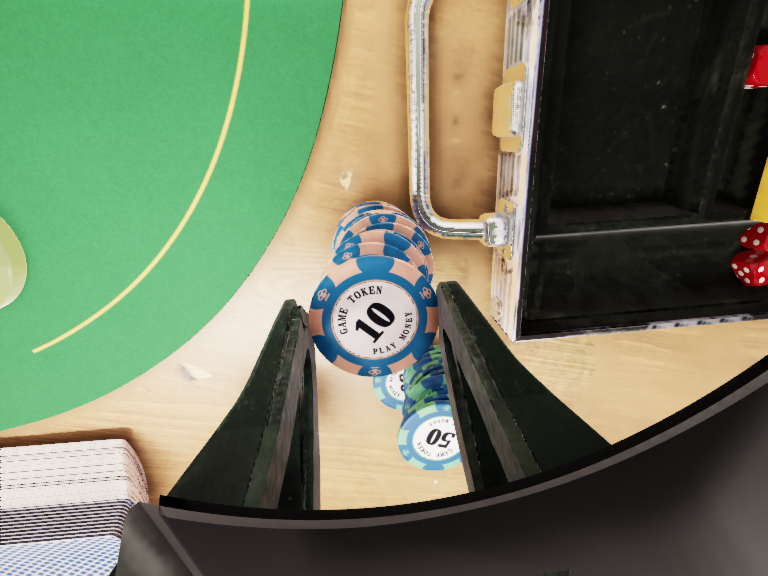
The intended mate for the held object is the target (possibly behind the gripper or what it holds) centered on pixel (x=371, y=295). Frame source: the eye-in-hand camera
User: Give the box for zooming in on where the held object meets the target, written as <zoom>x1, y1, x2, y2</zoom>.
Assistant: <zoom>240, 150, 510, 420</zoom>
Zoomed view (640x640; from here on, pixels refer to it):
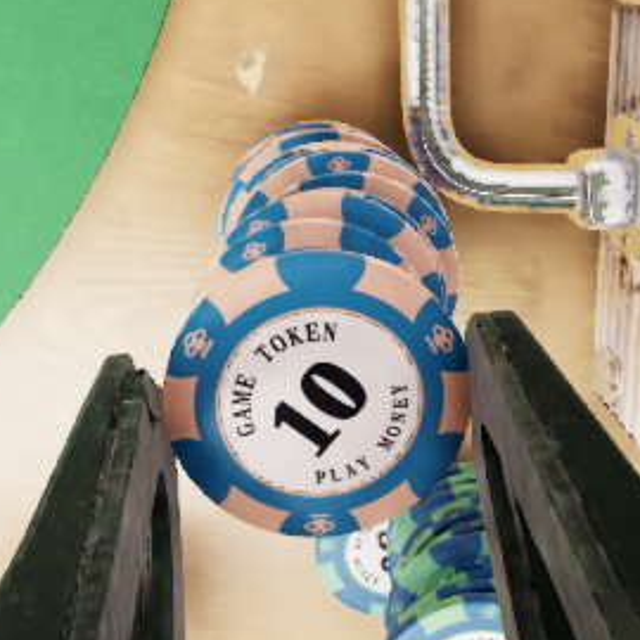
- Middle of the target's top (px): (311, 343)
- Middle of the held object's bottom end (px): (318, 395)
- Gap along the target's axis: 26.9 mm
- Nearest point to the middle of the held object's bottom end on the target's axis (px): (322, 421)
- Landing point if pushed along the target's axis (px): (308, 321)

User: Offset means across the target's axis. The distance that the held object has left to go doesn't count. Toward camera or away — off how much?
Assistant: 3.9 mm toward the camera.

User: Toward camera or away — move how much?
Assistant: 3.9 mm away from the camera.
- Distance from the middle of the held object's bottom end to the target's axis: 3.9 mm
